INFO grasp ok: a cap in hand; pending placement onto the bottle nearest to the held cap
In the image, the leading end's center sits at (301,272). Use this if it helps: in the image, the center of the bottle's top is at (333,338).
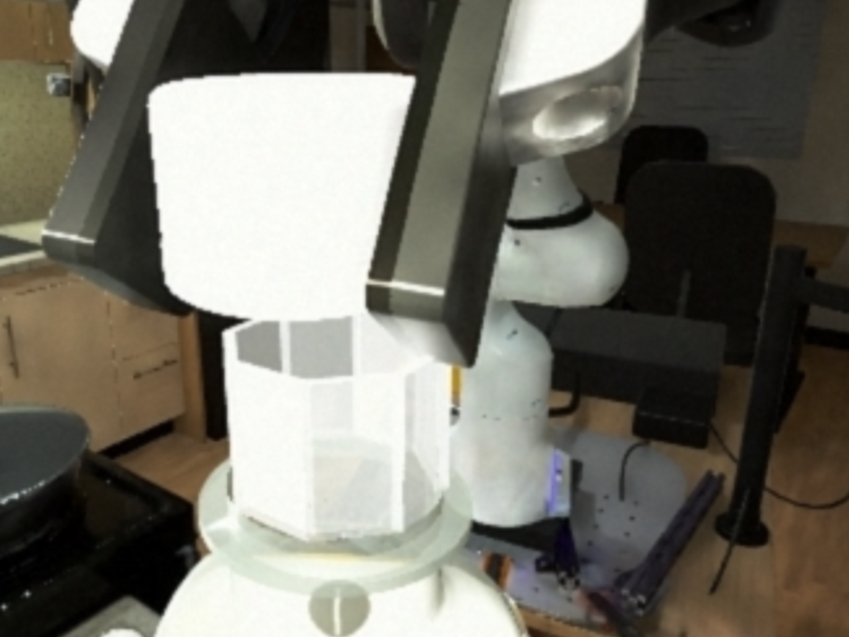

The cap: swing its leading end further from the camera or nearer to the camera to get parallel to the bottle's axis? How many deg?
nearer, 7°

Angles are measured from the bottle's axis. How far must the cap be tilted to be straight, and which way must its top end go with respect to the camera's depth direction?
7 degrees, top end away from the camera

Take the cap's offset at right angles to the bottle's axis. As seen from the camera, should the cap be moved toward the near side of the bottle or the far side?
near
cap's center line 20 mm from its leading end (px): (292,100)
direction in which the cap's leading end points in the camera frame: [0.03, 0.91, 0.41]
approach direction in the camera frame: [0.01, 0.96, 0.30]
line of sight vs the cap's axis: 68°
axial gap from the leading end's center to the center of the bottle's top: 6 mm
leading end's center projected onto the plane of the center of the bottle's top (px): (303,320)
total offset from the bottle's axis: 7 mm
